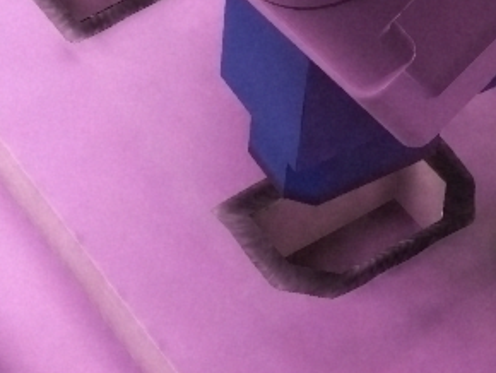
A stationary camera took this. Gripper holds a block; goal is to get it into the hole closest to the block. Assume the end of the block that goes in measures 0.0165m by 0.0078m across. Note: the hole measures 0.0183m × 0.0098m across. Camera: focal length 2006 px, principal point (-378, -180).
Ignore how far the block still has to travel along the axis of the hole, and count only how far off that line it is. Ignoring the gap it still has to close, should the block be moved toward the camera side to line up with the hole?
No
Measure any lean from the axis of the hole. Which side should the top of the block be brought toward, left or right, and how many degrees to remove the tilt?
Left, 2°
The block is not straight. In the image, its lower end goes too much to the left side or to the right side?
left
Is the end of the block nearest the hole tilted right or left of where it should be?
left
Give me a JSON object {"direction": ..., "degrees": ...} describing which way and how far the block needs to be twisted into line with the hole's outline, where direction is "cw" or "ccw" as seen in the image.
{"direction": "ccw", "degrees": 4}
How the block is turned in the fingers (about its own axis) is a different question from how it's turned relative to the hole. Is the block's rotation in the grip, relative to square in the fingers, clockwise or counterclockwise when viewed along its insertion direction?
Clockwise
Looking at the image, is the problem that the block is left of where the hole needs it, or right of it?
It's left of it.
